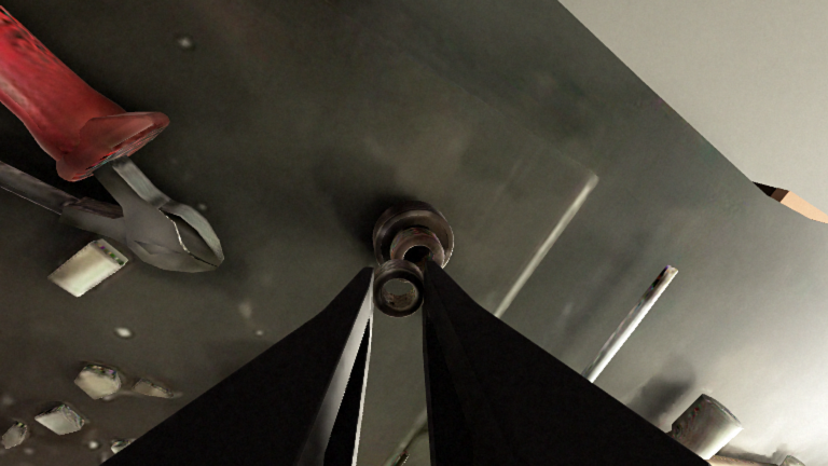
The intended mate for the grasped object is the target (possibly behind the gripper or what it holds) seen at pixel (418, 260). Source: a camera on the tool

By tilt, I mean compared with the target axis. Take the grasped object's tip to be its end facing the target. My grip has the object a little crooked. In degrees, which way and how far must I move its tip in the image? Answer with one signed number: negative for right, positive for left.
6°

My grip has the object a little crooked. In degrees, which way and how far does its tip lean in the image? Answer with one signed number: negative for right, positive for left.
-6°

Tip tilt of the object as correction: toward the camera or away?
As correction, the tip should be tilted 7° toward the camera.

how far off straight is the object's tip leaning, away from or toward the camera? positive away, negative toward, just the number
+7°

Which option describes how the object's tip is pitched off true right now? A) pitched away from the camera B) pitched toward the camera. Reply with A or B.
A

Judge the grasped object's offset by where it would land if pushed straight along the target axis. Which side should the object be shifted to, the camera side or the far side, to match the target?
The far side, 2.5 mm.

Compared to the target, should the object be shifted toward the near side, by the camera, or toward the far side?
Toward the far side, 2.5 mm.

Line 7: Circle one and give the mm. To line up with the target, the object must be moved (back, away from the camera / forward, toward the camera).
Back, away from the camera, 2.5 mm

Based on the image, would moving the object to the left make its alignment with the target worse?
Yes
